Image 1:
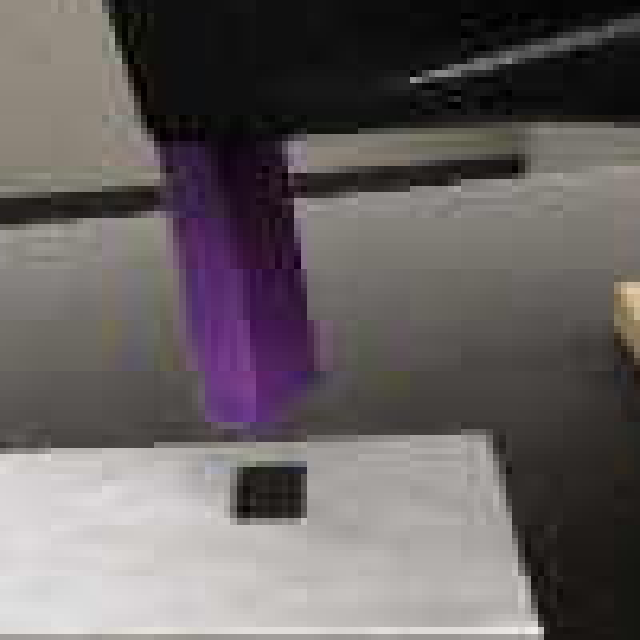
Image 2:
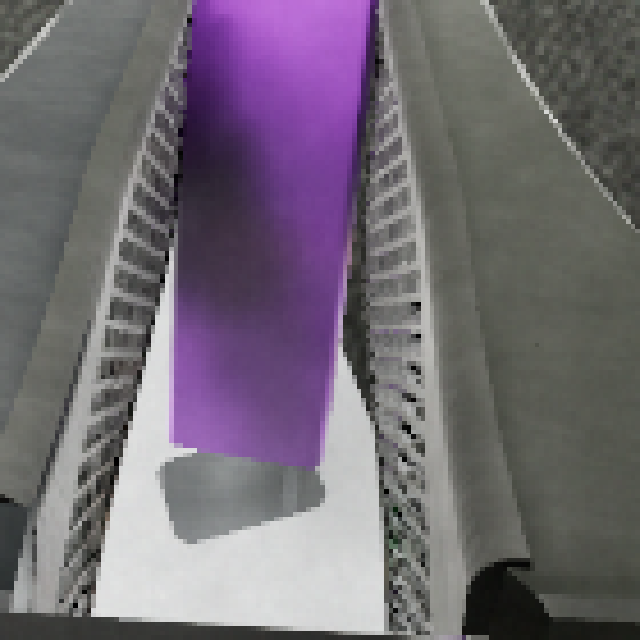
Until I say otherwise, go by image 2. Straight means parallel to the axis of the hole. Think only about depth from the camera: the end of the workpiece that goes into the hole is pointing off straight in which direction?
Toward the camera
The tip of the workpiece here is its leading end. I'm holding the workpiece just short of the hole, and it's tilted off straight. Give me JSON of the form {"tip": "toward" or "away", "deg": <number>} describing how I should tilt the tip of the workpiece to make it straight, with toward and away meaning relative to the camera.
{"tip": "away", "deg": 5}
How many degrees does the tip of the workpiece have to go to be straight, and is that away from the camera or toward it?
5°, away from the camera
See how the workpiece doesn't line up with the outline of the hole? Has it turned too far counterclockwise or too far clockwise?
clockwise
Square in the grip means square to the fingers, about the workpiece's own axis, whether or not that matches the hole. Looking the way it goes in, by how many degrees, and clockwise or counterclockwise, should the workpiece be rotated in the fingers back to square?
It should be rotated 6° counterclockwise back to square.
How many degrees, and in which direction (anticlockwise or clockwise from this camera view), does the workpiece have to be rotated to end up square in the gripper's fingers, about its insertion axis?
6°, anticlockwise
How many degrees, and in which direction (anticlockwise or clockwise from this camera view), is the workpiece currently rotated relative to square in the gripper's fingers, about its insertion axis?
6°, clockwise
